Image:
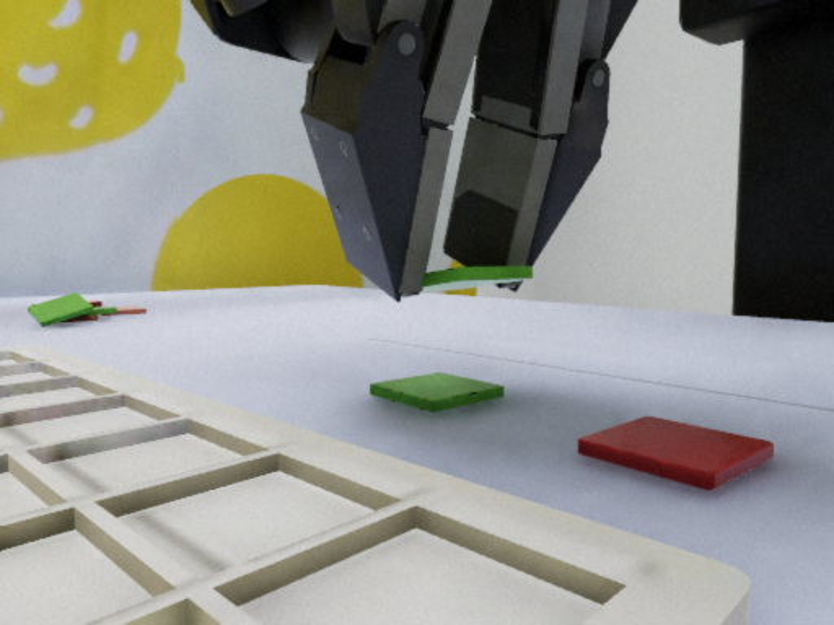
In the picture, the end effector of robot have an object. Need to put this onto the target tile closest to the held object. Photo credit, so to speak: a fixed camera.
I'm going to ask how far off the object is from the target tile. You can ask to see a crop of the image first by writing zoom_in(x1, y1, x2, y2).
zoom_in(370, 170, 670, 470)
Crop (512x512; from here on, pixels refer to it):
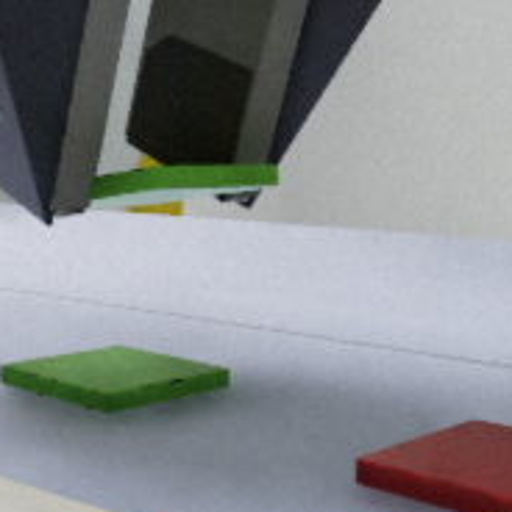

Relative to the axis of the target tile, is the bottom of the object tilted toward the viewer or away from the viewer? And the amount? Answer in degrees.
7° toward

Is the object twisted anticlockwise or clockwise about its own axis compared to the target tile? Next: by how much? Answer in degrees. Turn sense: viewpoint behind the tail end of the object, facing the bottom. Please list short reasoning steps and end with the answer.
Across its bottom, its midline runs from (90, 207) to (222, 187)
Matched to the target tile, that would run from (93, 207) to (220, 187)
So it's rolled about 3° anticlockwise
Final answer: 3° anticlockwise

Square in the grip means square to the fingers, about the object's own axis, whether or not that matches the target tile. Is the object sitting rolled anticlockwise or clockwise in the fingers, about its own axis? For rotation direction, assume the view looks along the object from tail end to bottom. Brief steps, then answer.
Across its bottom, its midline runs from (90, 207) to (222, 187)
Square in the fingers, that would run from (101, 207) to (211, 188)
So it's rolled about 10° anticlockwise
Final answer: anticlockwise

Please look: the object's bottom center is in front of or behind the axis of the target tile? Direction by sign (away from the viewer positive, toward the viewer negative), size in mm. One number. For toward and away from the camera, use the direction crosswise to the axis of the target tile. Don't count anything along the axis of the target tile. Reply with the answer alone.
-12.7

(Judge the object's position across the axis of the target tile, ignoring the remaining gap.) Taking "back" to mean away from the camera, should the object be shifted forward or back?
back

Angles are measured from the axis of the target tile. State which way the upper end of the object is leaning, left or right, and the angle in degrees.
Left, 6 degrees

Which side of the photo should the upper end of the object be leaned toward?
The right.

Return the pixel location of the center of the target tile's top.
(113, 366)

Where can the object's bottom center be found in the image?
(152, 198)

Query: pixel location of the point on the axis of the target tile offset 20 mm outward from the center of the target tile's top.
(114, 238)

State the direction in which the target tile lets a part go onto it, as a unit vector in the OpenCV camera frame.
[0.00, 1.00, 0.10]

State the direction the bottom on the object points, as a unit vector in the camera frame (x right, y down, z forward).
[0.10, 1.00, -0.02]

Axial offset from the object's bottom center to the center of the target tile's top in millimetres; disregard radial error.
26.9 mm

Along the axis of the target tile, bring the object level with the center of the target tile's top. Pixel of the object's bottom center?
(151, 385)
